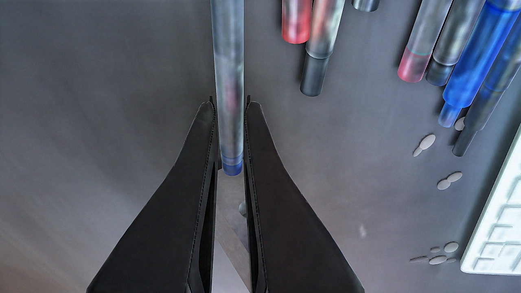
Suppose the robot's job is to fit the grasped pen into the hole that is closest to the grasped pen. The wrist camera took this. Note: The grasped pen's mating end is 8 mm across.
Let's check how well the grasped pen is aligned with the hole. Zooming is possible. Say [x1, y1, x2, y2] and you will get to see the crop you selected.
[190, 100, 330, 240]
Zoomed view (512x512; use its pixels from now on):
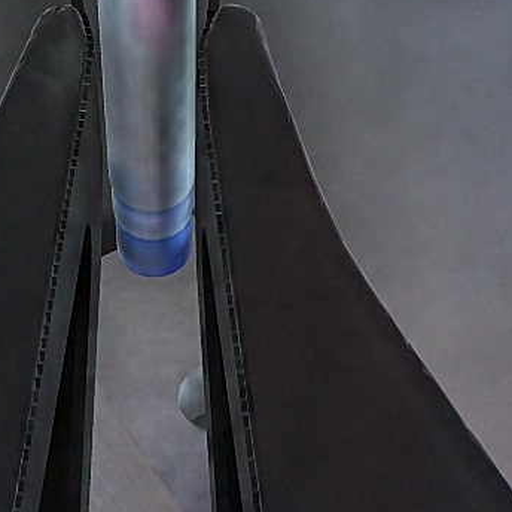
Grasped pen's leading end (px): (154, 250)
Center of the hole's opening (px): (219, 397)
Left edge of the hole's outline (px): (178, 397)
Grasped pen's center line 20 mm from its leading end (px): (150, 122)
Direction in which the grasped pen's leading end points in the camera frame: [-0.03, 0.64, 0.77]
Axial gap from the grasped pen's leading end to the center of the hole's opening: 21.8 mm
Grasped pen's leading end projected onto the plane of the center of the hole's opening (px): (157, 367)

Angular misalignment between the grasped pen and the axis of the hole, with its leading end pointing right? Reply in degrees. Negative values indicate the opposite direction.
0

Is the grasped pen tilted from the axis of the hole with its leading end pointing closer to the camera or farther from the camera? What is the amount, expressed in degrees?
0 degrees

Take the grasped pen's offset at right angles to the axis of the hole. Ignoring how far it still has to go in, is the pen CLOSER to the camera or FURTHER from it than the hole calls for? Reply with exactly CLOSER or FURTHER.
FURTHER

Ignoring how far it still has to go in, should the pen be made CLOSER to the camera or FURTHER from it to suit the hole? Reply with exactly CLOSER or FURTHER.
CLOSER
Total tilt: 0 degrees
